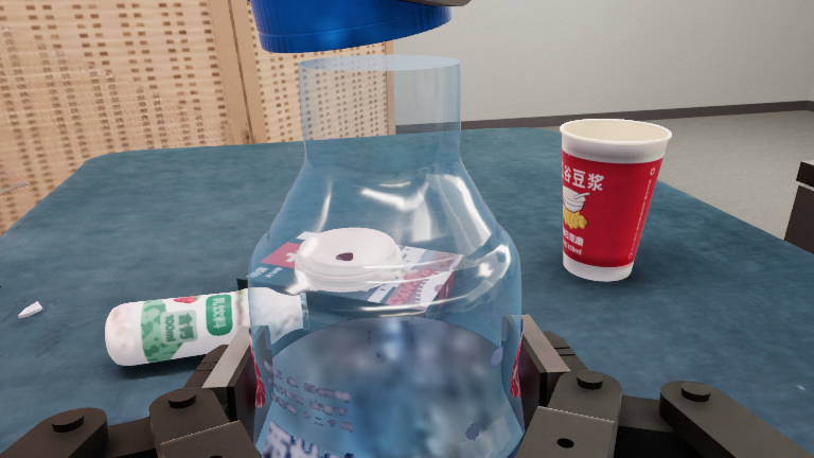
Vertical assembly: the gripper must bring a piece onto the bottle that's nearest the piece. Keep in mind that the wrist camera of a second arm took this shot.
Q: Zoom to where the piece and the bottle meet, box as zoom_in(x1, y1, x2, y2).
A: zoom_in(240, 0, 550, 310)
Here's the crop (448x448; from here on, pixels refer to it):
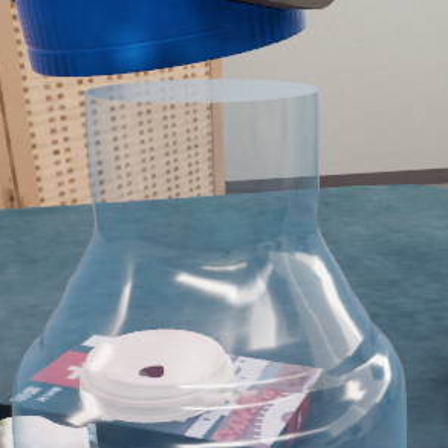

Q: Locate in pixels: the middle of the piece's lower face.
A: [169, 45]

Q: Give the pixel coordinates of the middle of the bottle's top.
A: [202, 88]

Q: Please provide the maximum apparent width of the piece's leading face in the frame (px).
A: 277 px

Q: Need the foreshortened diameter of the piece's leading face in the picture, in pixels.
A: 40 px

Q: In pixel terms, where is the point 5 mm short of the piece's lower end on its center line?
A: [163, 9]

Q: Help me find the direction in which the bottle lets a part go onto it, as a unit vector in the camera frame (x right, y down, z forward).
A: [0.02, 0.92, 0.39]

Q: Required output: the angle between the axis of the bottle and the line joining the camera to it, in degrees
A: 84°

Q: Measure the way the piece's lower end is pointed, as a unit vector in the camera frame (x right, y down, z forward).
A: [0.14, 0.87, 0.46]

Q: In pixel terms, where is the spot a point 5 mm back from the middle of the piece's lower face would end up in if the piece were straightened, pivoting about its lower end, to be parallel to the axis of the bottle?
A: [167, 8]

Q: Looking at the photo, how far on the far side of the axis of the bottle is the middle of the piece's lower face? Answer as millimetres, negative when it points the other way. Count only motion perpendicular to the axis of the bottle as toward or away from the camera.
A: 5.7

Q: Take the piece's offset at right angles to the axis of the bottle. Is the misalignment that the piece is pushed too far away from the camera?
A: Yes

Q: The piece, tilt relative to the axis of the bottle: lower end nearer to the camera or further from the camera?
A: further
